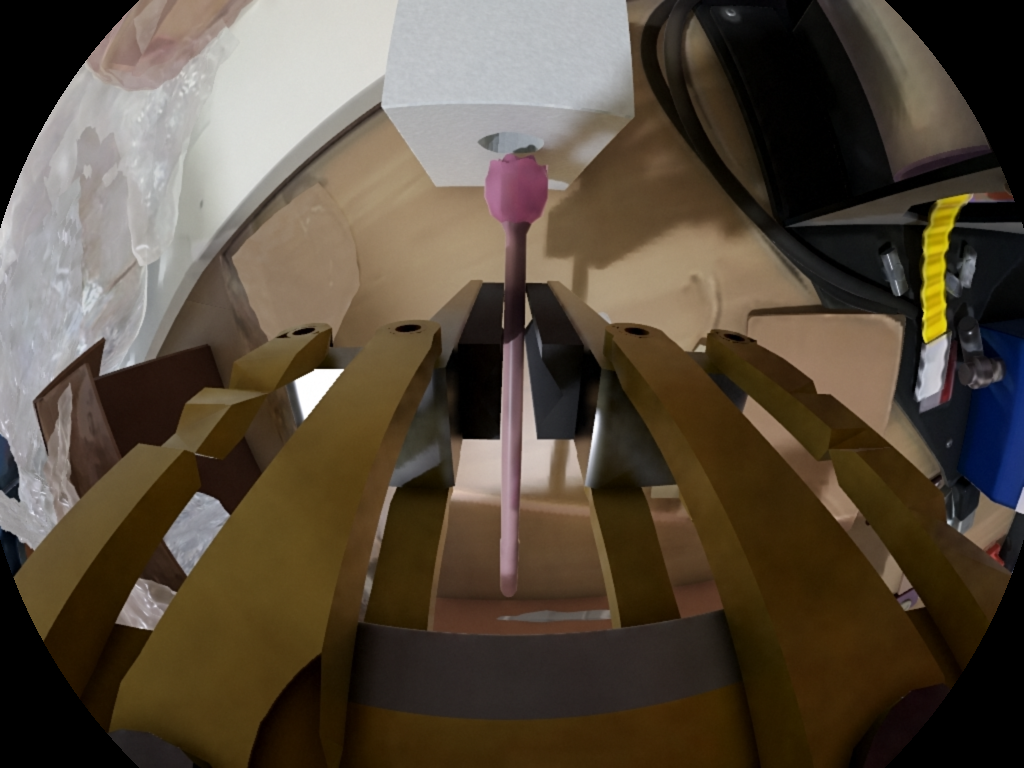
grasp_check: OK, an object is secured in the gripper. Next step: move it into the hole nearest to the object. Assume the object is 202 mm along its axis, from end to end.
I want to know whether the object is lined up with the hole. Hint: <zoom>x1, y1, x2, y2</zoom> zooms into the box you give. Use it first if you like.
<zoom>400, 70, 750, 420</zoom>
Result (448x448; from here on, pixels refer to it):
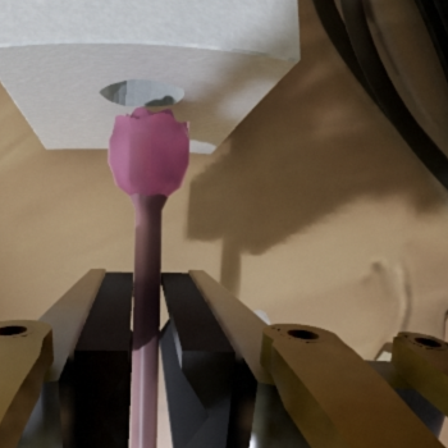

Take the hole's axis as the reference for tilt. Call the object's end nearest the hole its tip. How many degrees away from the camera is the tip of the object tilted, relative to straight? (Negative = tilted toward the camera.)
-5°

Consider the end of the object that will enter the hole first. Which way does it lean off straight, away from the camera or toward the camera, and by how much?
Toward the camera, 5°
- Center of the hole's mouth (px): (142, 94)
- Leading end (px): (150, 112)
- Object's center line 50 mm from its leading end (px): (146, 301)
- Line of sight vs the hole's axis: 70 degrees
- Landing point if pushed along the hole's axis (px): (151, 96)
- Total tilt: 5 degrees
